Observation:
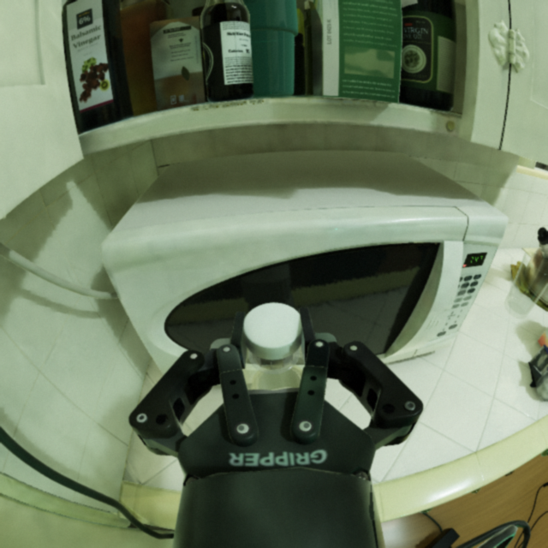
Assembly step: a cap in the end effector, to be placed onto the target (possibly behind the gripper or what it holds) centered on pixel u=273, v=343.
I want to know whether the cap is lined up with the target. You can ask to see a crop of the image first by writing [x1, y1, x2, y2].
[210, 280, 310, 380]
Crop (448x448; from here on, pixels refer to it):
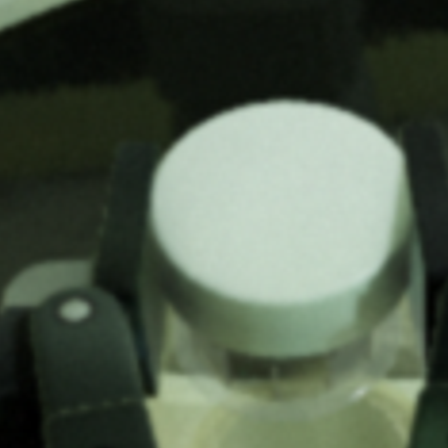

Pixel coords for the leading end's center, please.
(285, 250)

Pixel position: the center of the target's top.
(283, 283)

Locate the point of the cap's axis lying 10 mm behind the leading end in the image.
(282, 209)

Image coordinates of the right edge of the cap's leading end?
(414, 240)

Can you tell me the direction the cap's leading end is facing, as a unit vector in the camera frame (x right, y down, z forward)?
[0.04, 0.79, 0.62]

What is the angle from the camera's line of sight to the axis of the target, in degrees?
37.9°

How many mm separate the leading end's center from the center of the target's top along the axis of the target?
14 mm

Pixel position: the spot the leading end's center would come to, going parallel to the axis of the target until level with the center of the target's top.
(289, 305)

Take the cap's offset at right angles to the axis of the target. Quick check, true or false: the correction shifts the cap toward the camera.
False

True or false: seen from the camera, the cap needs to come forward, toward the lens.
False
